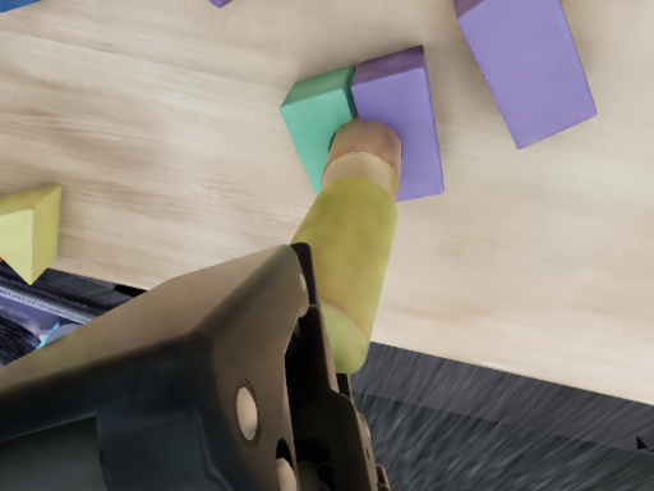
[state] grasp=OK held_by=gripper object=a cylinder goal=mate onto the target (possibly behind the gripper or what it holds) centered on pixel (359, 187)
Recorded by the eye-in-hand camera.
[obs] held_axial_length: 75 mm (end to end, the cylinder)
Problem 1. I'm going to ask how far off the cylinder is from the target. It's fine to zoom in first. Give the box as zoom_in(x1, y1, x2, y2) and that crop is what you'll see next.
zoom_in(210, 60, 520, 370)
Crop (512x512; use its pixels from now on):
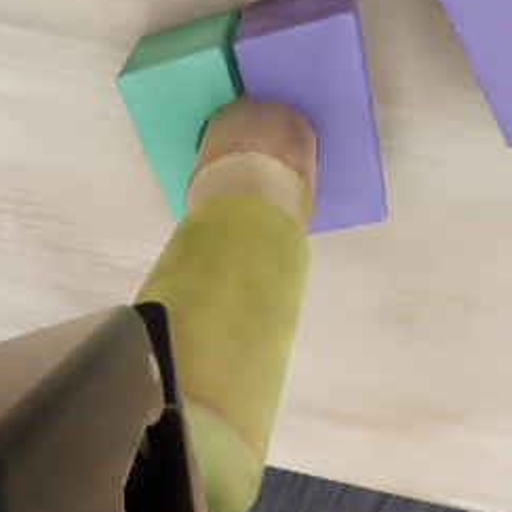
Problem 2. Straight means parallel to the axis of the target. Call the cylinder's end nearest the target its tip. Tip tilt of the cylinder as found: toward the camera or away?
As found, the tip is tilted 4° away from the camera.
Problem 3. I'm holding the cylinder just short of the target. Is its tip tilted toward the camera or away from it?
Away from the camera.
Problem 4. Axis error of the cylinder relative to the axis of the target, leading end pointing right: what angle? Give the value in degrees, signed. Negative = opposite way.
7
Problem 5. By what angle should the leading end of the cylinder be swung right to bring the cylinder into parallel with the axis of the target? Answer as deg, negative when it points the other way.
-7
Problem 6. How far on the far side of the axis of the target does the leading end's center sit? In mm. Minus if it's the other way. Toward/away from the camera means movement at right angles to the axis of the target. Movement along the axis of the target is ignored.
-2.1
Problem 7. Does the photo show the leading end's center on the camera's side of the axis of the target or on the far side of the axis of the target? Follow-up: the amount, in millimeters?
Camera's side, 2.1 mm
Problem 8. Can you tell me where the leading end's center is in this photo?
(241, 254)
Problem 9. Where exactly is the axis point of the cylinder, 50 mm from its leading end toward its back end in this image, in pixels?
(192, 375)
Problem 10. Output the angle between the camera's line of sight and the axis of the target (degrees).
33 degrees
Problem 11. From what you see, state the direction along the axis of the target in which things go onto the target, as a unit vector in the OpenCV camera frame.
[0.16, -0.65, 0.74]
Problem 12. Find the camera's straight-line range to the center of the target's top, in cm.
20.5 cm
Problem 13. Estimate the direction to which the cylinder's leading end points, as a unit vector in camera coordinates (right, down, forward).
[0.27, -0.58, 0.77]
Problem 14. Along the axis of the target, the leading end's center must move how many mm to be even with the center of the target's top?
24.7 mm
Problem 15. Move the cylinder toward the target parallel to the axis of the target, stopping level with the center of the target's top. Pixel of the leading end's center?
(250, 205)
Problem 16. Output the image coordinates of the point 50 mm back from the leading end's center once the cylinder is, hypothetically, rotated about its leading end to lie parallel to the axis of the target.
(216, 391)
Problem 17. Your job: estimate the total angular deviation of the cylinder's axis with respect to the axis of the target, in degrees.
7 degrees
